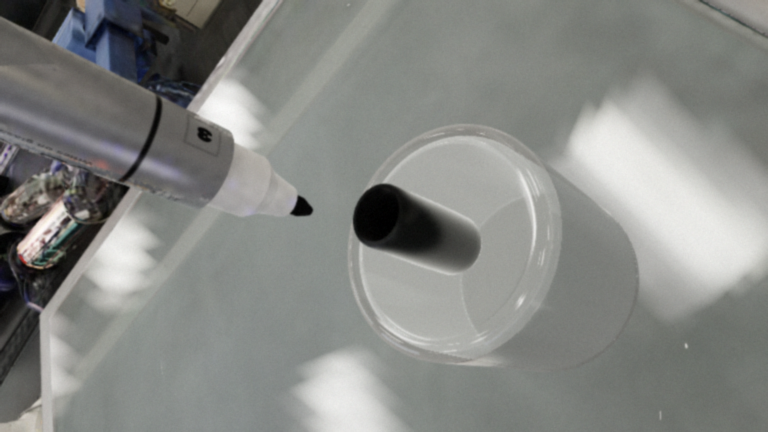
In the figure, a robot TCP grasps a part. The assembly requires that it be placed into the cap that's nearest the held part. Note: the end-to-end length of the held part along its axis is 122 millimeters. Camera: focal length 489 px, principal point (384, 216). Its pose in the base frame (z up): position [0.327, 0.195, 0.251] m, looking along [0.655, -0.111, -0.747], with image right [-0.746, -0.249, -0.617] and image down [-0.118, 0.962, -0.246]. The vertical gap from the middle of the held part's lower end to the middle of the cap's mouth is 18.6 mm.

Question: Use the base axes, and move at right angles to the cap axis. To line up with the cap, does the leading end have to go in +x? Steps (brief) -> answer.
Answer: Move down in the image ≈ -4.6 mm, along [0.13, 0.99, 0.00]
Move away from the camera ≈ -1.1 mm, along [0.99, -0.13, 0.00]
x: -4.6 × 0.13 + -1.1 × 0.99 = -1.7 mm
Answer: no

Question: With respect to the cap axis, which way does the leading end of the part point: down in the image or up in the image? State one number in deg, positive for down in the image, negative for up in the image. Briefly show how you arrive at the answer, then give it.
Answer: Leading end at (311, 211)
50 mm back along its center line: (48, 100)
If it were straight, that would be at (47, 120)
The difference has a component of 18.6 px up in the image
At about 7.07 px/mm, that's 18.6 / 7.07 = 2.6 mm
Its tail end leans asin(2.6 / 50) = 3° that way, so its leading end points down in the image
Answer: 3

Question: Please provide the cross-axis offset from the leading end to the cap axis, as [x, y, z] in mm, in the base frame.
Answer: [-1.7, -4.5, 0.0]

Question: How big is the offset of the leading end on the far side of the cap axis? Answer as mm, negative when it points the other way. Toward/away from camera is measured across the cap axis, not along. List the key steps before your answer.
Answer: Leading end at (311, 211), cap at (376, 214)
Gap along the axis ≈ 18.6 mm
Pushed straight in, it lands at (367, 231)
Its miss has a component of 3.2 px away from the camera
Scale that way ≈ 3.03 px/mm
Offset = 3.2 / 3.03 = 1.1 mm
Answer: 1.1

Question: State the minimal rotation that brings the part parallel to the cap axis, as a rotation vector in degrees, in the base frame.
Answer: [-4, -5, 0]

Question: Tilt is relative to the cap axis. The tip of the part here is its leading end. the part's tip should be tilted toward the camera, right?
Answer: no

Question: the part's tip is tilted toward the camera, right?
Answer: yes

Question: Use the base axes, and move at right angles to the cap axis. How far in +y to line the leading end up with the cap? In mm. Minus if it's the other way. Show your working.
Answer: Move down in the image ≈ -4.6 mm, along [0.13, 0.99, 0.00]
Move away from the camera ≈ -1.1 mm, along [0.99, -0.13, 0.00]
y: -4.6 × 0.99 + -1.1 × -0.13 = -4.4 mm
Answer: -4.4

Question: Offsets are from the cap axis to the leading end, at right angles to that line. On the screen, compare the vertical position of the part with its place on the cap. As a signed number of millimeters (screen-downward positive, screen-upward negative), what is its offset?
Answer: +4.6 mm

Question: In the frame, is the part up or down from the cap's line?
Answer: It's down from the line in the frame.

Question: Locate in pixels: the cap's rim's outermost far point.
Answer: (358, 207)

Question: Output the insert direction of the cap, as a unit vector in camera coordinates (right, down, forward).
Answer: [0.62, 0.25, 0.75]

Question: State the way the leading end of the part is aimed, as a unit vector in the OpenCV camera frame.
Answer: [0.66, 0.32, 0.68]

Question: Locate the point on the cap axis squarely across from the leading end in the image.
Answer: (321, 192)
